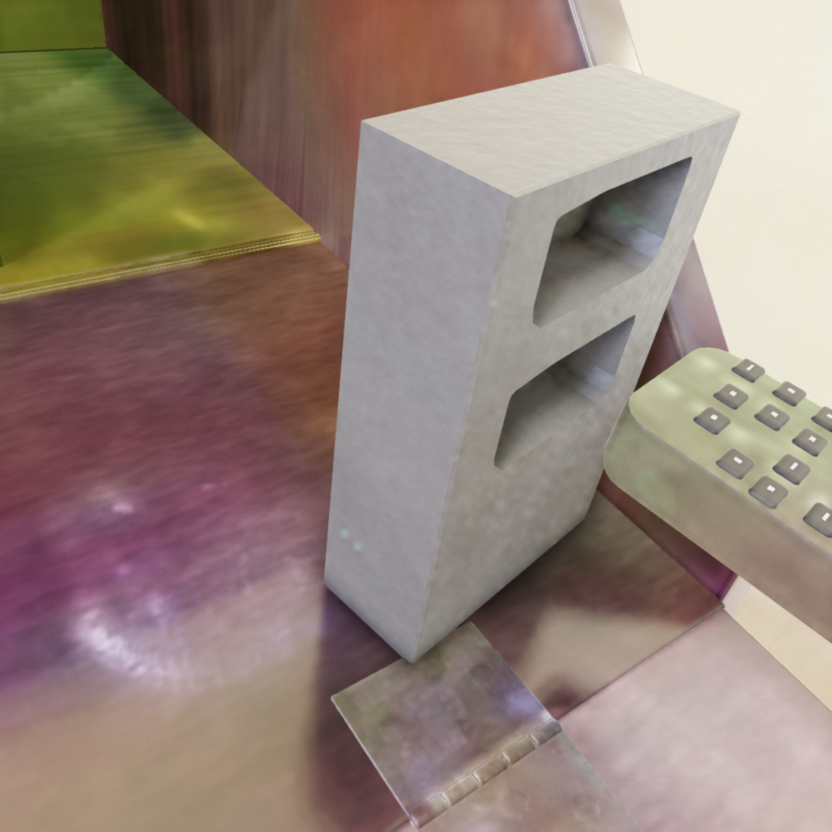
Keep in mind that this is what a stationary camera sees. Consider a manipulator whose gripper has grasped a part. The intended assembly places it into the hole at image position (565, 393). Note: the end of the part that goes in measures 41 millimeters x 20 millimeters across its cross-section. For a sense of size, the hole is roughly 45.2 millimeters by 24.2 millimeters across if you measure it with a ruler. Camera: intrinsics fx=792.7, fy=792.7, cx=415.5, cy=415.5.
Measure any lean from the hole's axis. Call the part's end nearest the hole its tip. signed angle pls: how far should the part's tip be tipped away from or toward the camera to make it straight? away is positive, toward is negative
+2°
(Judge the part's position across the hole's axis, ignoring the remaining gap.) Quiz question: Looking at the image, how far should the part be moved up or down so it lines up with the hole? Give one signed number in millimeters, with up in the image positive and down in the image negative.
-8 mm
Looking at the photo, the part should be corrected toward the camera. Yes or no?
Yes
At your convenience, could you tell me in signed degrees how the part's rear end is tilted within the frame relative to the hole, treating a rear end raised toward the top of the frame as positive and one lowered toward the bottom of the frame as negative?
-3°
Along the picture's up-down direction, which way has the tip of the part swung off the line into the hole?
Upward
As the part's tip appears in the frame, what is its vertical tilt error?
Tip tilted up
